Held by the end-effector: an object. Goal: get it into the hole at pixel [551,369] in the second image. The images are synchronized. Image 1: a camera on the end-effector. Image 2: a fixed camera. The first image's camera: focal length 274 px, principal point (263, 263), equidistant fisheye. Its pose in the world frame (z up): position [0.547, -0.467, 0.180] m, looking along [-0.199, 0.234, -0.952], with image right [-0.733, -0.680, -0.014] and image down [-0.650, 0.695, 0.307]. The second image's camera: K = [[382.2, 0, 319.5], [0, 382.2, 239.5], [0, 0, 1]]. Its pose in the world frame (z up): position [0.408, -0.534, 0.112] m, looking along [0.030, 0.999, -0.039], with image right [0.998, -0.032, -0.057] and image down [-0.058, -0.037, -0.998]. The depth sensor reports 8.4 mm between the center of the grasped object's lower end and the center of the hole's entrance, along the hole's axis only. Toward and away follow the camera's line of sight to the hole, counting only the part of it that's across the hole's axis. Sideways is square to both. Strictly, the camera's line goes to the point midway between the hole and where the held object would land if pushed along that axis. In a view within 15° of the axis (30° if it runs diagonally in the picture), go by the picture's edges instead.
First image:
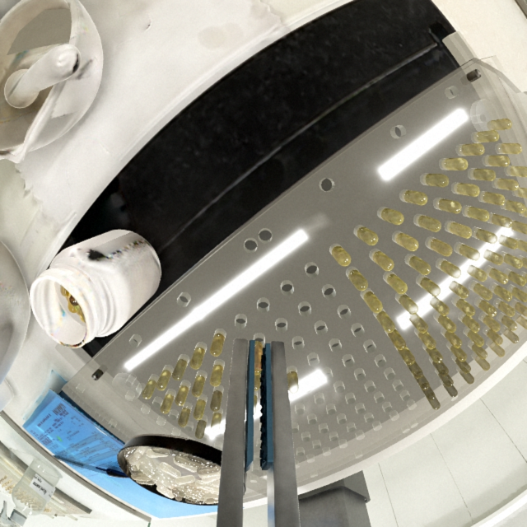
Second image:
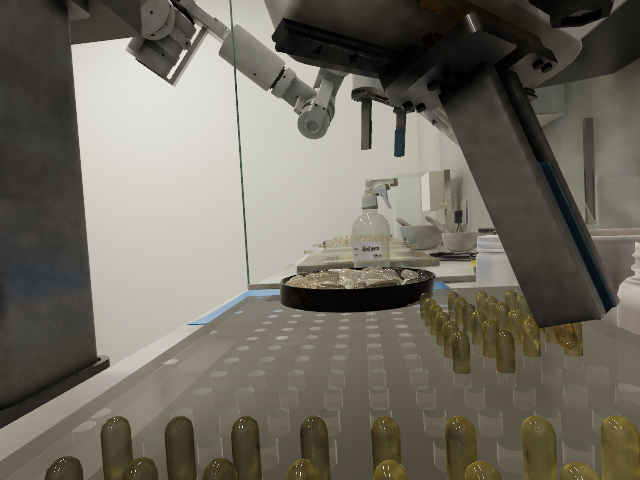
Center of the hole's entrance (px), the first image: (258, 342)
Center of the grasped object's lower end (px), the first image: (257, 342)
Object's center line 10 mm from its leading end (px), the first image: (256, 357)
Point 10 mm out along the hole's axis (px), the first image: (258, 353)
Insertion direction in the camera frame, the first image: [0.01, -0.31, 0.95]
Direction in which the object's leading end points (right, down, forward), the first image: [0.02, -0.53, 0.85]
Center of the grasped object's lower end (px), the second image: (570, 348)
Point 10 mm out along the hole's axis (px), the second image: (550, 341)
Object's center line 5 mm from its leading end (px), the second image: (565, 334)
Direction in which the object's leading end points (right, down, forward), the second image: [0.23, 0.96, -0.14]
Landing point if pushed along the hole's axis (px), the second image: (570, 372)
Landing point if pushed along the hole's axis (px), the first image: (257, 333)
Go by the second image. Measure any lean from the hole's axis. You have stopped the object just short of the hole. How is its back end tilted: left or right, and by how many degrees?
Left, 14°
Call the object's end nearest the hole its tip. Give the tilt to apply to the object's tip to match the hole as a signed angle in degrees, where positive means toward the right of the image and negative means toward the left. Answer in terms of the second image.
-14°
